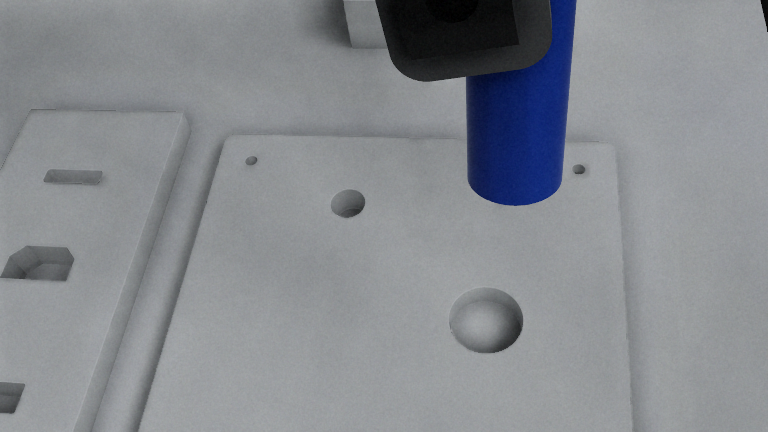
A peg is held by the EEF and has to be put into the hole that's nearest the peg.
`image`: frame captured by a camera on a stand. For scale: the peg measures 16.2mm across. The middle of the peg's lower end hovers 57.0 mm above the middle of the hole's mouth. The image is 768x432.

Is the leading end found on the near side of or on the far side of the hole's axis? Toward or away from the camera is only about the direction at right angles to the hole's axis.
near side
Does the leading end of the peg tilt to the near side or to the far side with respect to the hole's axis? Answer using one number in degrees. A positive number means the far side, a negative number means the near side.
-15.3
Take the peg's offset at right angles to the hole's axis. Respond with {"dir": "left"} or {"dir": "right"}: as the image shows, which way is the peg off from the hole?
{"dir": "right"}
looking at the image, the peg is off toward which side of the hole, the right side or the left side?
the right side
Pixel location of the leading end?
(514, 178)
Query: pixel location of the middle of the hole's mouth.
(485, 319)
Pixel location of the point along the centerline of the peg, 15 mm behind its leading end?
(516, 104)
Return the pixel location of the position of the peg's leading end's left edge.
(467, 177)
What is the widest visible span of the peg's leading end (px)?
94
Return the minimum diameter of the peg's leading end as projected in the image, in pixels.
57
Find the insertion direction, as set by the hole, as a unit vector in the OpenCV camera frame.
[0.11, 0.57, 0.82]
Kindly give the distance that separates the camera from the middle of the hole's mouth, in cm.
18.6 cm
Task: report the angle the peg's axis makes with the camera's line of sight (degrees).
52.5
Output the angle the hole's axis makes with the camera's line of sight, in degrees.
26.9
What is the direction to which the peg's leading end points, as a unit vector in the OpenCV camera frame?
[0.08, 0.76, 0.64]
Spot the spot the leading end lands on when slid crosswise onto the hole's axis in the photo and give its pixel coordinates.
(486, 171)
